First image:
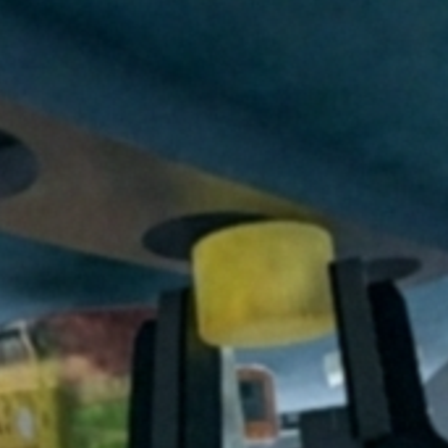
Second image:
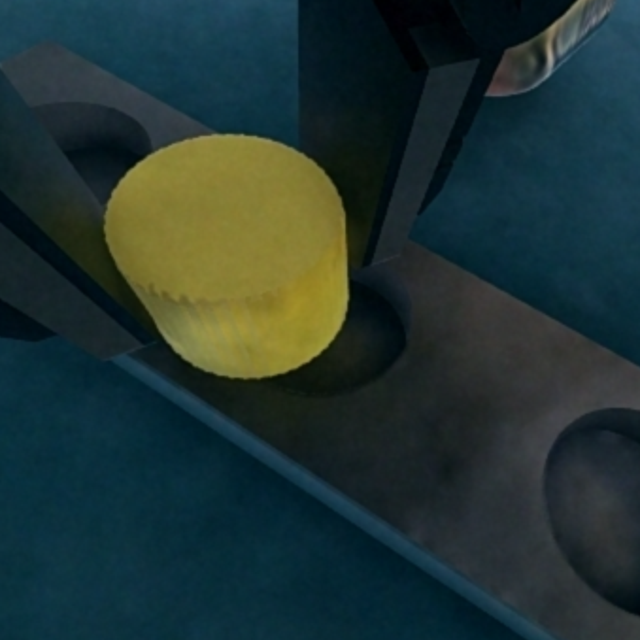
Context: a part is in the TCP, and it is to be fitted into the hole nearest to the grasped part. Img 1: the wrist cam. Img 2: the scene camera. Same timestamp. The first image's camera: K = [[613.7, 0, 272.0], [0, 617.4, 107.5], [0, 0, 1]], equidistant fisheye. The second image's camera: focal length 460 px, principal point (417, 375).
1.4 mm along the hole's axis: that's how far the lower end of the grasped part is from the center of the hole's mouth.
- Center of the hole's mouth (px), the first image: (214, 239)
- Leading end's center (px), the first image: (262, 246)
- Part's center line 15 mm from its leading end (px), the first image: (269, 313)
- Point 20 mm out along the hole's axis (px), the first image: (222, 331)
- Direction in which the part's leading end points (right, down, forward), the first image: [-0.11, -0.85, 0.52]
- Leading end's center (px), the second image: (256, 298)
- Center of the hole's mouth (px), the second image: (321, 310)
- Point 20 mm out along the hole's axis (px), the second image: (311, 223)
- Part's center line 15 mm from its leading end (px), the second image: (235, 232)
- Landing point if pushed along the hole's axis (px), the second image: (257, 303)
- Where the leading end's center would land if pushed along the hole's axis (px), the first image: (261, 240)
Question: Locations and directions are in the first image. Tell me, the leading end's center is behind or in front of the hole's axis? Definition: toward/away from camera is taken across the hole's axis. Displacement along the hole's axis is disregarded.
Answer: Behind
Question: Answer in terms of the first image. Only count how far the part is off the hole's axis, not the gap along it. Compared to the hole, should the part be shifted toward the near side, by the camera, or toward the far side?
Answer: Toward the near side, 3.3 mm.
